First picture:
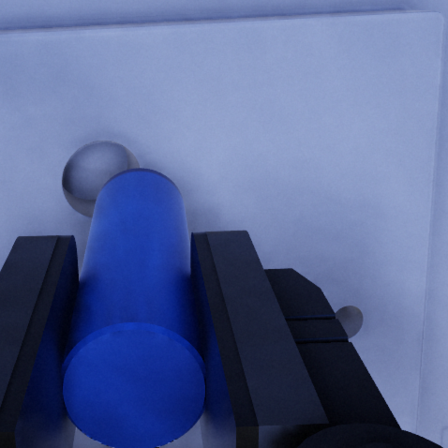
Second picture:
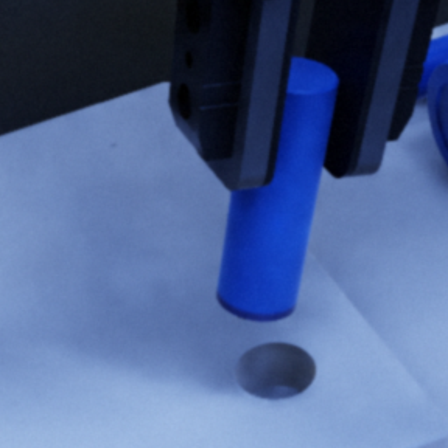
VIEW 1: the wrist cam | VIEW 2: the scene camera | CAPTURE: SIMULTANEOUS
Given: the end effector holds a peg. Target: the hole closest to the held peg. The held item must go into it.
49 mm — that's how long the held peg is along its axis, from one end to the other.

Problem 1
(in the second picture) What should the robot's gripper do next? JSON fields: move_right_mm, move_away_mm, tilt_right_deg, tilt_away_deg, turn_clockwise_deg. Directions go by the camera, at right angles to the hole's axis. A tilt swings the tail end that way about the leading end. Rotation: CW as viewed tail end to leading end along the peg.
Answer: {"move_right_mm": 2.7, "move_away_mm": 1.2, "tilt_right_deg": -12, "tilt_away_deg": -9, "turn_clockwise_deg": 0}
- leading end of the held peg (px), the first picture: [139, 209]
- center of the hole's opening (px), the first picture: [102, 180]
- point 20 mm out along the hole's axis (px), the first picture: [122, 209]
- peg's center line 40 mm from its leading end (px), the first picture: [136, 339]
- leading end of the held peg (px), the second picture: [256, 300]
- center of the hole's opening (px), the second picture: [275, 369]
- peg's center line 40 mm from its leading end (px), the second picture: [285, 120]
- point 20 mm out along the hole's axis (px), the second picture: [269, 300]
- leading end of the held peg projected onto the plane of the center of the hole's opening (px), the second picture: [262, 374]
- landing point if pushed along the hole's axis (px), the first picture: [116, 178]
